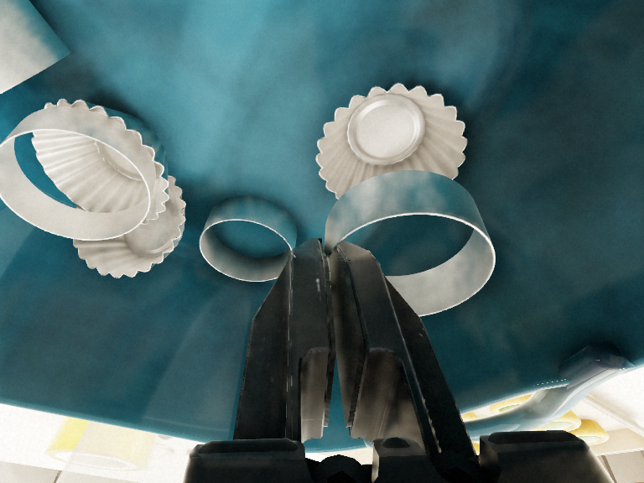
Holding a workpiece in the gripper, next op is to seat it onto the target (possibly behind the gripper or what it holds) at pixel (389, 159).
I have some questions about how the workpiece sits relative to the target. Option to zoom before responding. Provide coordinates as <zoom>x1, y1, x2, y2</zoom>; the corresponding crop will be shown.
<zoom>210, 0, 540, 330</zoom>
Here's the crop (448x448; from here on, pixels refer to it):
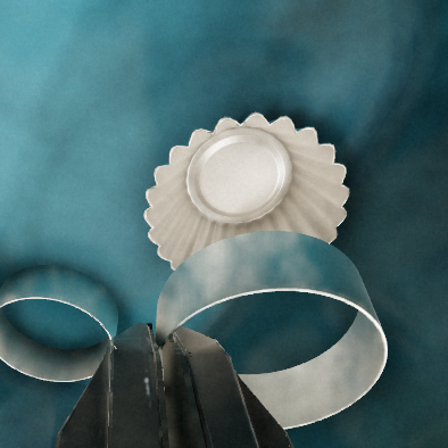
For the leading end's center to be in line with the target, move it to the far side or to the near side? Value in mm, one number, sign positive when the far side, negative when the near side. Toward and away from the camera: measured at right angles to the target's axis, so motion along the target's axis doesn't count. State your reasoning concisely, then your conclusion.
Leading end at [257, 314], target at [244, 216]
Gap along the axis ≈ 29.7 mm
Pushed straight on, it lands at [246, 239]
Its miss has a component of 22.5 px to the far side
Scale that way ≈ 3.03 px/mm
Offset = 22.5 / 3.03 = 7.4 mm
=> -7.4
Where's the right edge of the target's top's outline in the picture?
[351, 197]
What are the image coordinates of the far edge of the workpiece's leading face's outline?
[265, 374]
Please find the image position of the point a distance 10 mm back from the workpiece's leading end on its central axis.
[262, 346]
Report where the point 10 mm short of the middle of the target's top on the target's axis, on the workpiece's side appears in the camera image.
[247, 239]
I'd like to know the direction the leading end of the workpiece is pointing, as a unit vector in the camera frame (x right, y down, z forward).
[0.04, -0.73, 0.69]
